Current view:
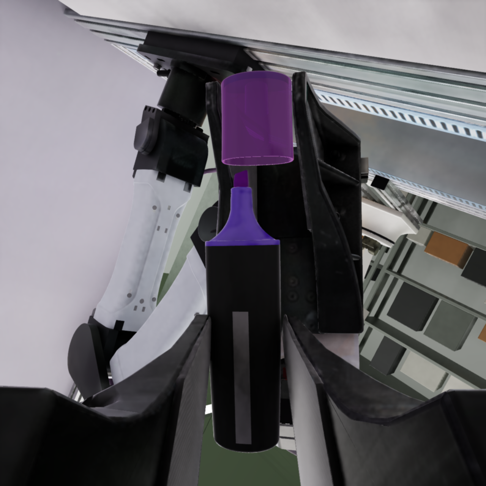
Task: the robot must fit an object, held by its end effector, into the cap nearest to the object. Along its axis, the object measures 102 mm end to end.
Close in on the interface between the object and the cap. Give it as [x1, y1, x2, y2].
[110, 120, 290, 300]
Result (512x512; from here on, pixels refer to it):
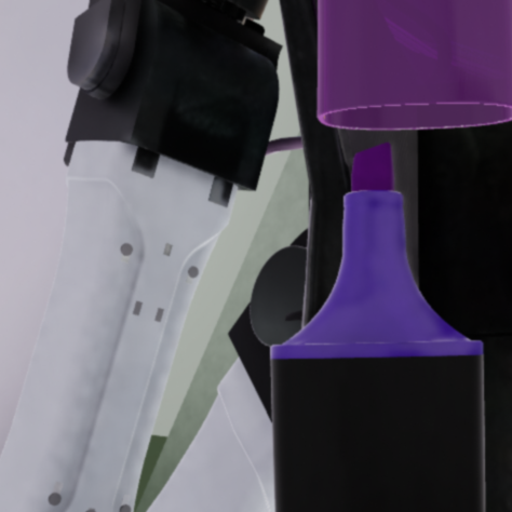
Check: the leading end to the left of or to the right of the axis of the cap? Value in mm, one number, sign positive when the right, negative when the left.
-6
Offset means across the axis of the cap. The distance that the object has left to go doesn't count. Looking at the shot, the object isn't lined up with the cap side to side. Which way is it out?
Left
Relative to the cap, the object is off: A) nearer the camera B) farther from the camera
A
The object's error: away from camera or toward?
Toward the camera.
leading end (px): (373, 143)
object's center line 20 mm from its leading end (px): (376, 297)
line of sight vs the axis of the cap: 78 deg
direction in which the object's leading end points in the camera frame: [-0.02, -1.00, 0.00]
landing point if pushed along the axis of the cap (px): (372, 113)
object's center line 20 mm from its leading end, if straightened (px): (375, 297)
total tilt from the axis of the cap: 0 deg
